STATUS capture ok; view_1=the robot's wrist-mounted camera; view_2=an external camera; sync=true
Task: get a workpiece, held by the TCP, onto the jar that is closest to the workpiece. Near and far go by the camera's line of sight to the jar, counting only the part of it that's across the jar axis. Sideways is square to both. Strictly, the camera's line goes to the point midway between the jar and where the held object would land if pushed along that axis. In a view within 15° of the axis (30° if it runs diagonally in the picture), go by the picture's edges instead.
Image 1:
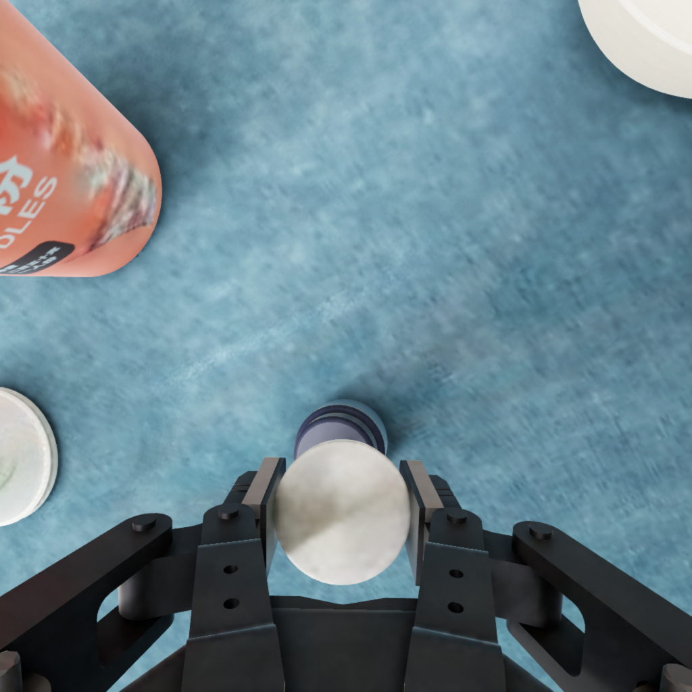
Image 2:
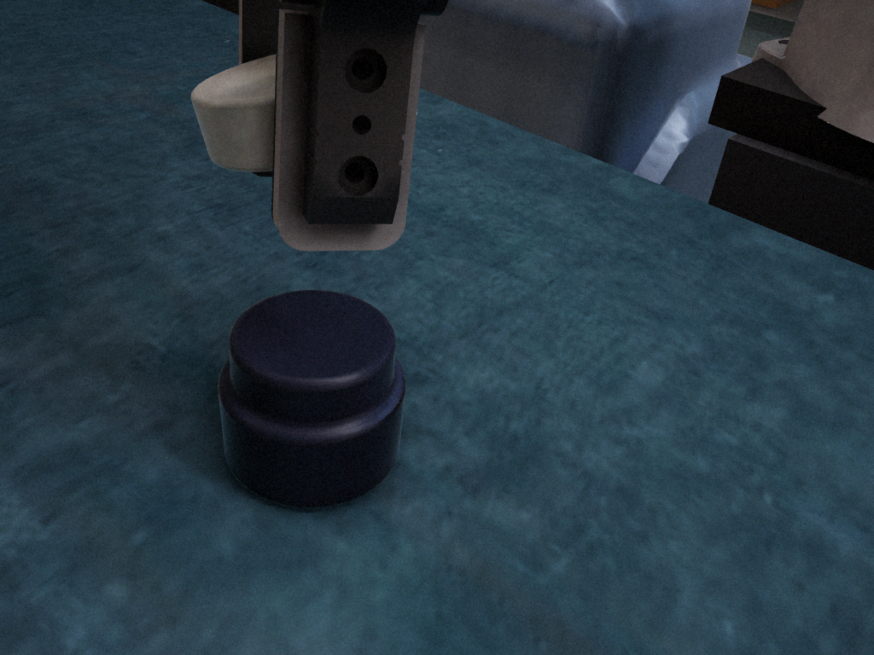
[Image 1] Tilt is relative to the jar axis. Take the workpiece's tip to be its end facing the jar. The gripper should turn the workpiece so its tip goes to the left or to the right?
So the tip goes to the right.

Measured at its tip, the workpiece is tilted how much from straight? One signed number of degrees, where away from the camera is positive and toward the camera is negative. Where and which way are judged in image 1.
+15°

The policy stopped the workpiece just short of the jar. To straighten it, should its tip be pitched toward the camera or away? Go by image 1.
Its tip should be pitched toward the camera.

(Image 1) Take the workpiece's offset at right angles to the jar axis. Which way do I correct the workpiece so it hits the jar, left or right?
left
